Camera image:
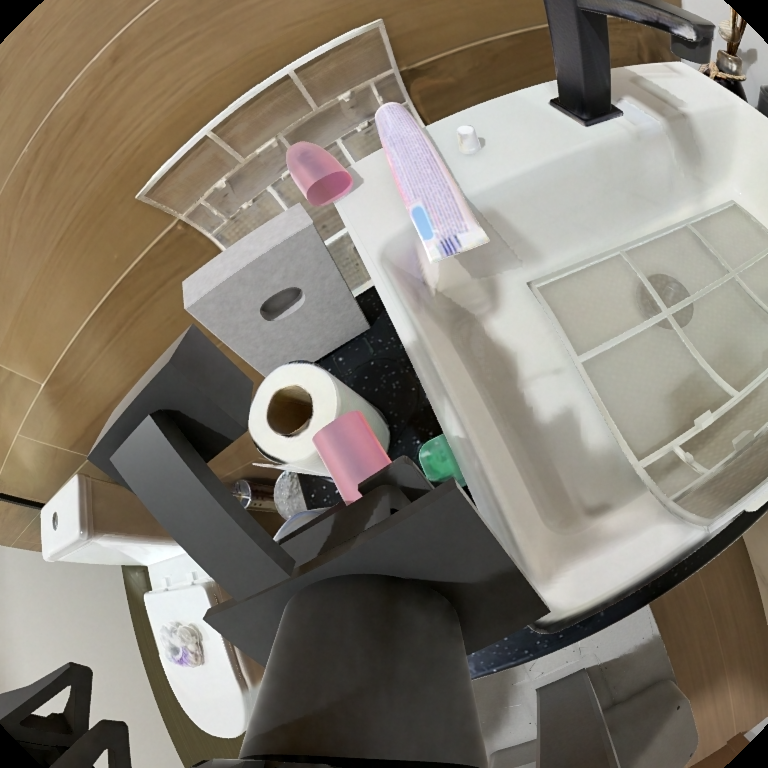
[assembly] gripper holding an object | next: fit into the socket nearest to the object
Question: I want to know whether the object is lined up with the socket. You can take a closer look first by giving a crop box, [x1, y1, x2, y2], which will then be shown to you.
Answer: [50, 250, 410, 610]
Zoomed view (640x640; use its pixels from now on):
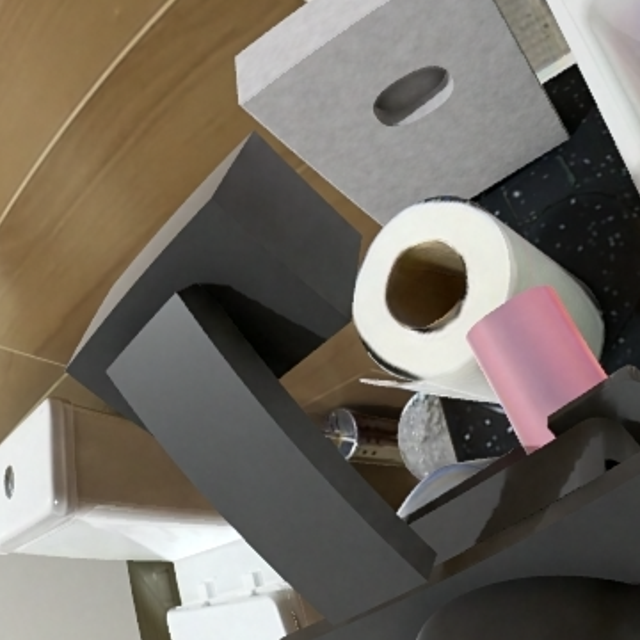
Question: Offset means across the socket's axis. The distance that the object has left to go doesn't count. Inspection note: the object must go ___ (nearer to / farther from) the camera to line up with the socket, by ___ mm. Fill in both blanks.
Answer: Farther from, 5 mm
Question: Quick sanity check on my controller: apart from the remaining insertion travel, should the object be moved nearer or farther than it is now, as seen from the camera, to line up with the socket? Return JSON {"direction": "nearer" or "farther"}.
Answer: {"direction": "farther"}
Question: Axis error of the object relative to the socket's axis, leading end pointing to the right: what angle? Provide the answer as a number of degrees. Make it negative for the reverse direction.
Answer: -4
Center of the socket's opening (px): (413, 97)
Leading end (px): (510, 316)
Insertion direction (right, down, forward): [-0.44, -0.75, 0.49]
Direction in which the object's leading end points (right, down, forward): [-0.50, -0.73, 0.47]
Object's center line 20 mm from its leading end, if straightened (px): (534, 366)
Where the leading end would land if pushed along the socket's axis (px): (410, 89)
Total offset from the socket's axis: 5 mm
